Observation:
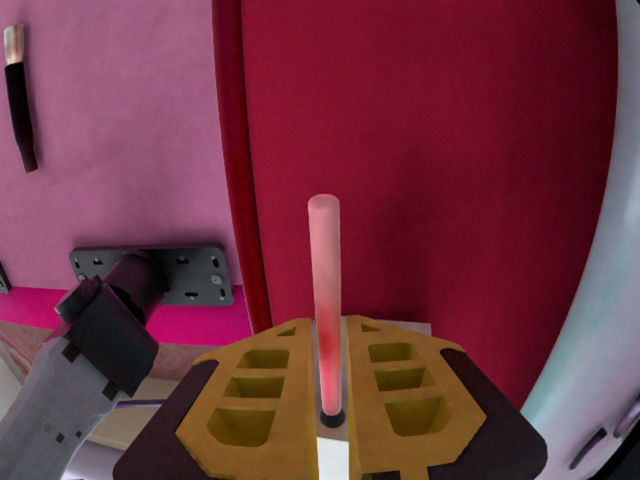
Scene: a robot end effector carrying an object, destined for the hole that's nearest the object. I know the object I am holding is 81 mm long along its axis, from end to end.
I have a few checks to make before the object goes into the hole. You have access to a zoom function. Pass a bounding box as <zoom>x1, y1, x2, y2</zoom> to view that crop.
<zoom>280, 340, 390, 450</zoom>
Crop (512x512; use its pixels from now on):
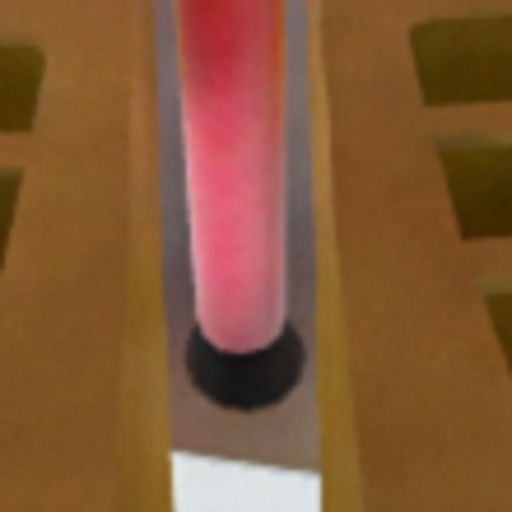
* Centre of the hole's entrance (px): [245, 357]
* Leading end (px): [241, 317]
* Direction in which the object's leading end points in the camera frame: [0.05, 0.88, 0.47]
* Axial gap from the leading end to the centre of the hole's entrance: 0.0024 m
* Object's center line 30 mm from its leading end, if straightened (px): [234, 71]
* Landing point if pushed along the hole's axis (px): [241, 333]
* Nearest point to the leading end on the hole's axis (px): [244, 341]
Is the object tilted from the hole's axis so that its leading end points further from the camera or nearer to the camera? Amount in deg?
Further, 1.3°
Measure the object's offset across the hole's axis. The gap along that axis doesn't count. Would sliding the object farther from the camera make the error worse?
Yes
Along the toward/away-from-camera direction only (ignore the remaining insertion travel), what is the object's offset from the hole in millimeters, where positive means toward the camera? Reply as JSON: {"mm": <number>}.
{"mm": -2.4}
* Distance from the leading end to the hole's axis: 0.0024 m
